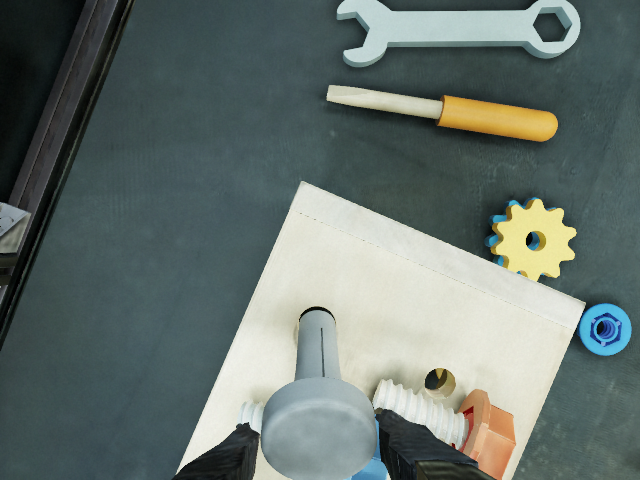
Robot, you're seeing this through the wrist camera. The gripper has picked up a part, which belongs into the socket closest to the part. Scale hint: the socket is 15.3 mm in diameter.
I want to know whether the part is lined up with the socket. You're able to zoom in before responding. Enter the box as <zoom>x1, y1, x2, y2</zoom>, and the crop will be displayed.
<zoom>260, 280, 430, 450</zoom>
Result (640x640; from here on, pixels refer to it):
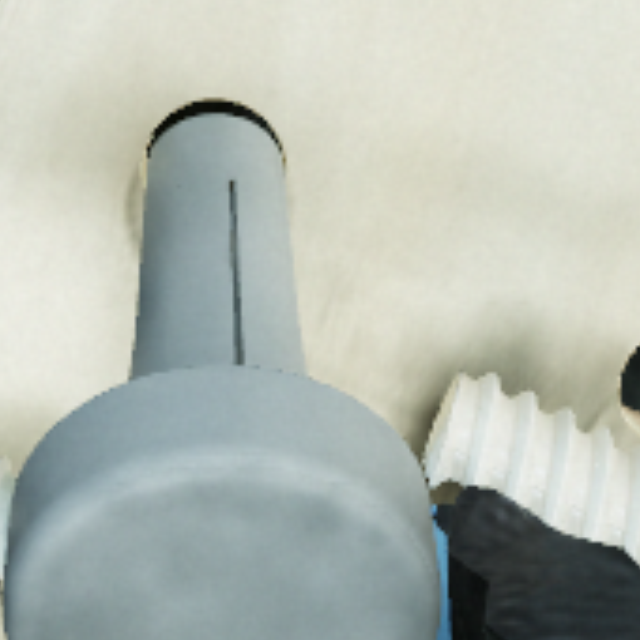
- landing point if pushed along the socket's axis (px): [215, 155]
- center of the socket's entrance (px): [214, 170]
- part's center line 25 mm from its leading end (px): [217, 340]
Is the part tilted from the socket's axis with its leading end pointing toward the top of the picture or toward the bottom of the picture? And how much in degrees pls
26 degrees up
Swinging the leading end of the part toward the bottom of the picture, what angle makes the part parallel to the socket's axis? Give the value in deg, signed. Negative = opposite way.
26
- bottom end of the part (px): [215, 168]
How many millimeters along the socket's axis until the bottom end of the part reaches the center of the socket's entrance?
Unclear from nearly end-on: probably 0 to 17 mm. A look from the side would settle it.
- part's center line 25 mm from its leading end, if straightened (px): [215, 222]
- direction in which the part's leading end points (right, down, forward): [-0.02, -0.44, 0.90]
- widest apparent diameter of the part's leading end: 138 px
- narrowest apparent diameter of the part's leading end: 112 px
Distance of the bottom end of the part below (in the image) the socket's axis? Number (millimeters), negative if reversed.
-2
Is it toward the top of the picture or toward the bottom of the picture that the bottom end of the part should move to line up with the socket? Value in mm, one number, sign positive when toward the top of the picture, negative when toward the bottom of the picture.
-2
